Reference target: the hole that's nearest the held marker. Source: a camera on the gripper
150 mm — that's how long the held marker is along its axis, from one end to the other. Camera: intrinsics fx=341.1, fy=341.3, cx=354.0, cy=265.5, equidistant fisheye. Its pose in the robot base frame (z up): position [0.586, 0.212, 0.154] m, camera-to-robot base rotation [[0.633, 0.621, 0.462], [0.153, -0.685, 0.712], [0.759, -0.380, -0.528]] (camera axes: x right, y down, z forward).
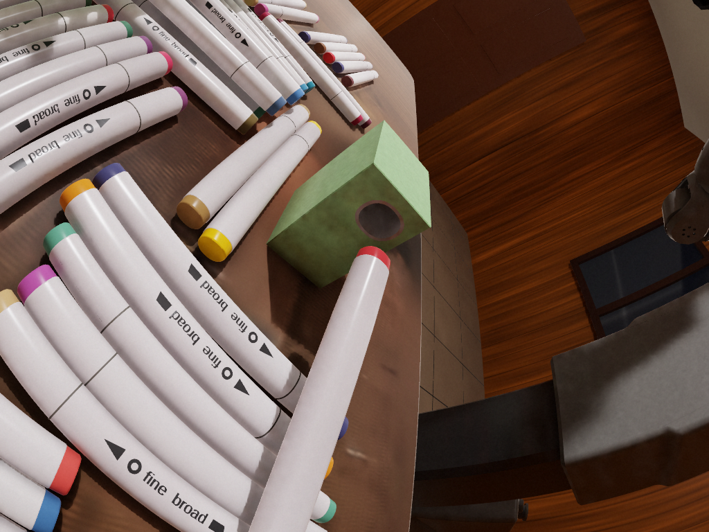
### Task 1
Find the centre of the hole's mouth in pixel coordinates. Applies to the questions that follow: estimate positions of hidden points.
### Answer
(379, 221)
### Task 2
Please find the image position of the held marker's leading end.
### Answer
(374, 256)
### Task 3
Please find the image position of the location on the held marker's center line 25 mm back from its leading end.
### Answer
(357, 307)
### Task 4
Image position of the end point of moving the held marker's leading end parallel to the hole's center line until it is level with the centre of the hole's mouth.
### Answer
(379, 229)
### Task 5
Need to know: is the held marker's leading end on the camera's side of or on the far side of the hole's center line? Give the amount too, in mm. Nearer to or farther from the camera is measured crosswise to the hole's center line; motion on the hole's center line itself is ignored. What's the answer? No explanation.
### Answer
5 mm to the far side
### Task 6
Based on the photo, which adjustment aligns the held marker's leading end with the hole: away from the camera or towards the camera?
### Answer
Towards
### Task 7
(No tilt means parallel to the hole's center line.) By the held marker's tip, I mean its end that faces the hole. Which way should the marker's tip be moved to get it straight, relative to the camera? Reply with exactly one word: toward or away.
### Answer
away
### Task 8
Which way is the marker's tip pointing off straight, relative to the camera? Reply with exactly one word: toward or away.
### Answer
toward
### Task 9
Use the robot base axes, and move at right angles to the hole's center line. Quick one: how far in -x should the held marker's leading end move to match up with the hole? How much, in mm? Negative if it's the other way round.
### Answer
+4
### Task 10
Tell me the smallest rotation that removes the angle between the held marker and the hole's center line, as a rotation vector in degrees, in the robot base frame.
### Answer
[-12, 0, -2]
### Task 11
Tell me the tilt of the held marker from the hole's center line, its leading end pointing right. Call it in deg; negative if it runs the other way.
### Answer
+7
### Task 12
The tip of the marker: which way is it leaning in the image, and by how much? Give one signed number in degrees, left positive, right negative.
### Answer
-7°
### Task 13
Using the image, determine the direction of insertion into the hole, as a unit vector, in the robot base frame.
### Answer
[0.00, 1.00, 0.00]
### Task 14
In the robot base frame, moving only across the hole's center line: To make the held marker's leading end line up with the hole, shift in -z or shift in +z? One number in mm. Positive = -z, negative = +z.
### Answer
-3
